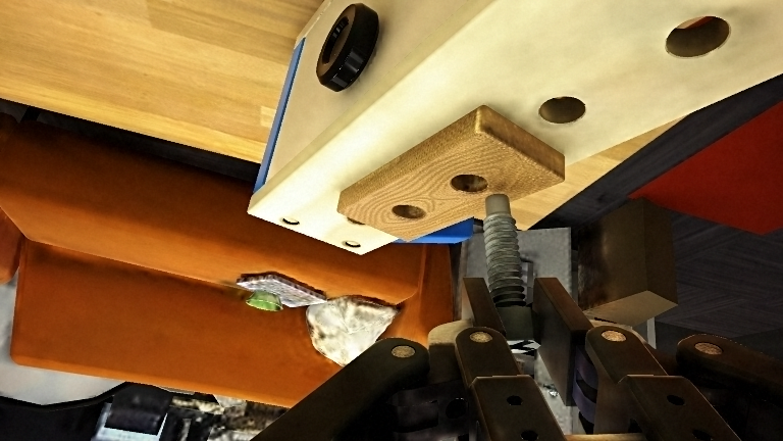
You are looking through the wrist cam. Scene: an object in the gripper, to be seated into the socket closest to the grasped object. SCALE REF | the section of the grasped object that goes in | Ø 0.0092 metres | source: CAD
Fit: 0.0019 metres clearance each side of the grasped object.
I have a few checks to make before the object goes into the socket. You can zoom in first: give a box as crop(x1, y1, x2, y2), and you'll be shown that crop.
crop(430, 150, 580, 300)
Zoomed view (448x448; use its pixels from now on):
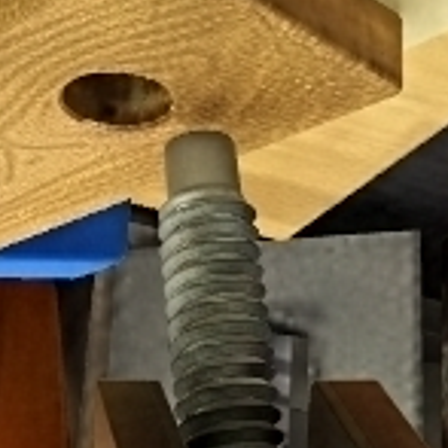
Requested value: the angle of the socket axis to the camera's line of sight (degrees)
61
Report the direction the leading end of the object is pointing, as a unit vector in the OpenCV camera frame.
[0.00, -0.89, 0.46]
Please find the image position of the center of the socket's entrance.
(116, 102)
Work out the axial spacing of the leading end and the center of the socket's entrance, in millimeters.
4.4
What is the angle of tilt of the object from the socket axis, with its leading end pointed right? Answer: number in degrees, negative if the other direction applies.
-8
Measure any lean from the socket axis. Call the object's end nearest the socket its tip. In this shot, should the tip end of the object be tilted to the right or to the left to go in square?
It should be tilted to the right.
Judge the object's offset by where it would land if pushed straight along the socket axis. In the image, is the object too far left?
No
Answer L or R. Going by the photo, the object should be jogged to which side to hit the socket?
L
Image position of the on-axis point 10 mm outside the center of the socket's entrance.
(110, 176)
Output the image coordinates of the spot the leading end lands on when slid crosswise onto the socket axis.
(113, 134)
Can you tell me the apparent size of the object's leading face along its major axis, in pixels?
73
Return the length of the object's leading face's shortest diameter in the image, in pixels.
34
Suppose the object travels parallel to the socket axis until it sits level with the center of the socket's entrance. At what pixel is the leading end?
(200, 112)
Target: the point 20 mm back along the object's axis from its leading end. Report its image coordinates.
(215, 300)
